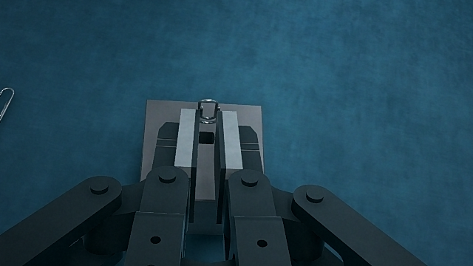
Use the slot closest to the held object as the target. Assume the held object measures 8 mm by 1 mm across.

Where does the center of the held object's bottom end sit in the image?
[207, 123]
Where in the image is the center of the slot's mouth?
[199, 137]
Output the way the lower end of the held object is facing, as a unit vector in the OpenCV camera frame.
[-0.08, 0.25, 0.96]
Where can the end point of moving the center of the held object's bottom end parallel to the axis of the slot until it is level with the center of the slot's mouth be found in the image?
[202, 149]
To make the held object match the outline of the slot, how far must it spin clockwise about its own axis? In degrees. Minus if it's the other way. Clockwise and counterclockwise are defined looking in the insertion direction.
-1.1
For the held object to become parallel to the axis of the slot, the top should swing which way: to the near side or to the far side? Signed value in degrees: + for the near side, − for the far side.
-14.7
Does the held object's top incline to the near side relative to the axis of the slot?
Yes
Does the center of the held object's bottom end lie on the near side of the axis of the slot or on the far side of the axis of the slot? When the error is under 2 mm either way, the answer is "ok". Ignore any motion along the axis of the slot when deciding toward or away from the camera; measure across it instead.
Near side
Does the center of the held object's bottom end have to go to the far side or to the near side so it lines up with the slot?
Far side
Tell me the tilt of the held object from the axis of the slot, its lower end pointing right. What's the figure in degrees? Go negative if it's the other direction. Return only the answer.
+1.0
